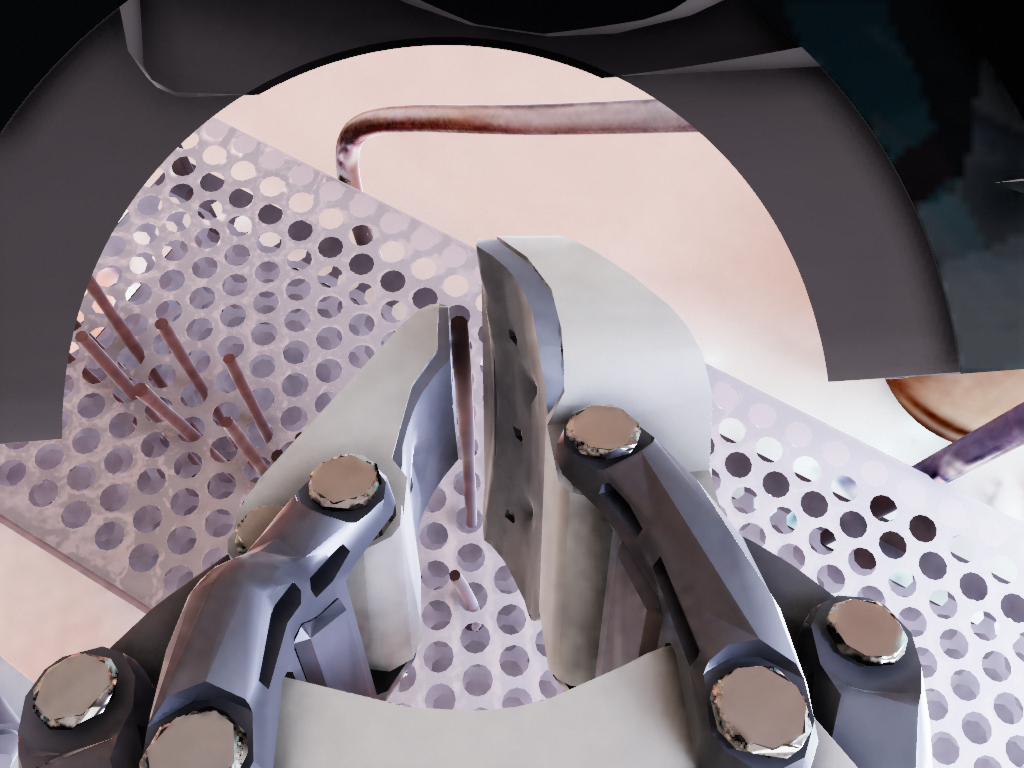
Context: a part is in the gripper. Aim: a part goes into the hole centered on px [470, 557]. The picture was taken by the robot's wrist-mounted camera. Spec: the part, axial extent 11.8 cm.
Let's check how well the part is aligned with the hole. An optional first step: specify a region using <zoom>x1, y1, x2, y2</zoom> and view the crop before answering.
<zoom>420, 460, 560, 600</zoom>
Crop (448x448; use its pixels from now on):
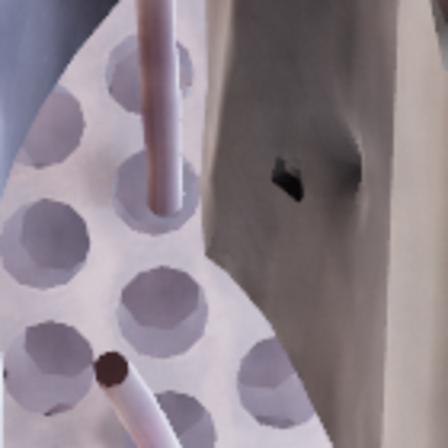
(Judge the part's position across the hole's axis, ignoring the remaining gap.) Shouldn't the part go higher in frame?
No
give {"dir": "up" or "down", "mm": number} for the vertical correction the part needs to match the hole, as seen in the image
{"dir": "down", "mm": 9.0}
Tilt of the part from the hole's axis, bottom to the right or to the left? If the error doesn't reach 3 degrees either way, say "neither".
neither
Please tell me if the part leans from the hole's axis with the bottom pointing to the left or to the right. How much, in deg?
0 degrees
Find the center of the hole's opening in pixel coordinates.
x=162, y=312
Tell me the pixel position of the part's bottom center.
x=164, y=199
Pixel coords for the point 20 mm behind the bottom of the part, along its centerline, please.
x=160, y=135
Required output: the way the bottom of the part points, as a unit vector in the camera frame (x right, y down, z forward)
[-0.03, 0.40, 0.91]
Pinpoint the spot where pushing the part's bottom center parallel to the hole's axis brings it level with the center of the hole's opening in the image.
x=165, y=210
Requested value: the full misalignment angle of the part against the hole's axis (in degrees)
1
